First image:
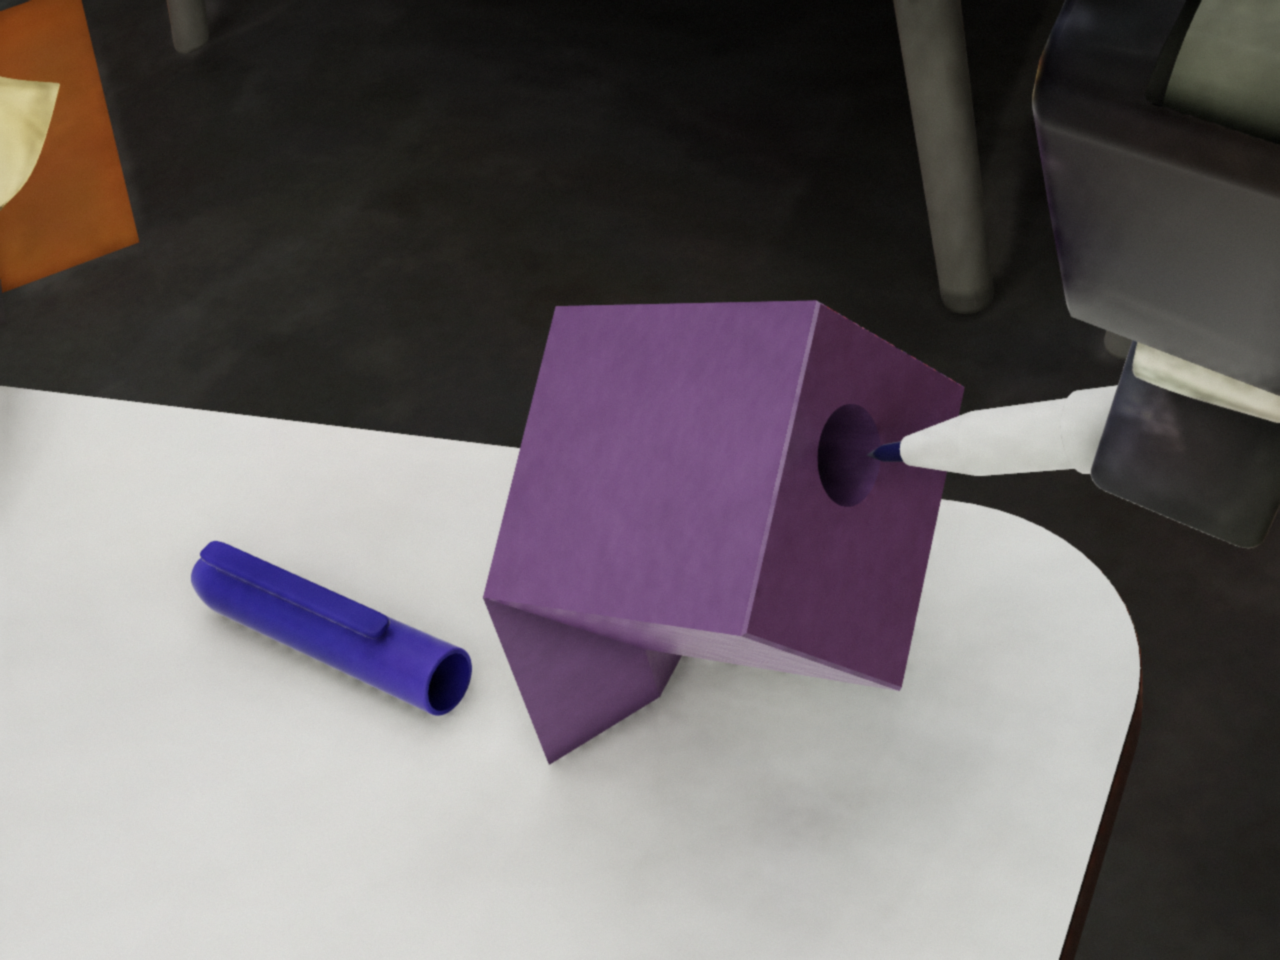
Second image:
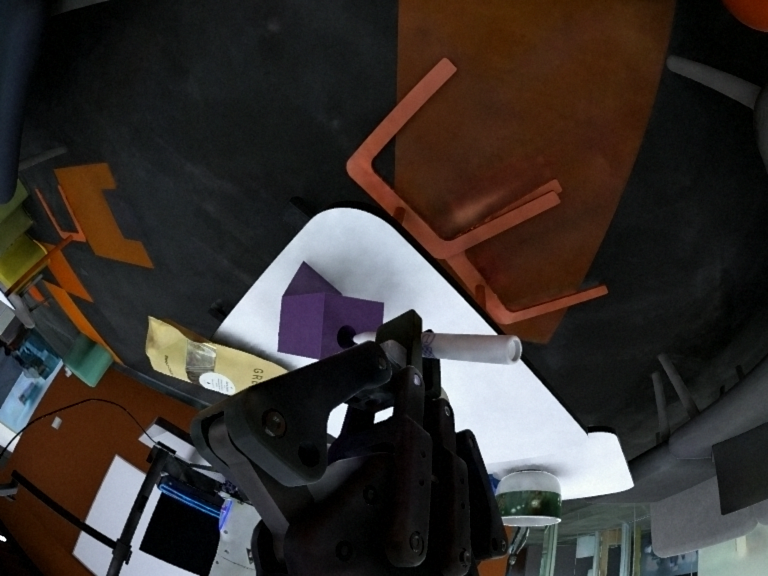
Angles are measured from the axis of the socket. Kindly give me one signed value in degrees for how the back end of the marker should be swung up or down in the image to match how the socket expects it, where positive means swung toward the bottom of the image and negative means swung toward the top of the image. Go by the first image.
+7.5°

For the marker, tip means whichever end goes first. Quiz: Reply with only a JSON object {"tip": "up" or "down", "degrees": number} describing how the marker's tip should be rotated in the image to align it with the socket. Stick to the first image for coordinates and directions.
{"tip": "up", "degrees": 7.5}

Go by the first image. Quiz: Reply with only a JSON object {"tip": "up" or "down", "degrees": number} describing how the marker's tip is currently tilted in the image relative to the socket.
{"tip": "down", "degrees": 7.5}
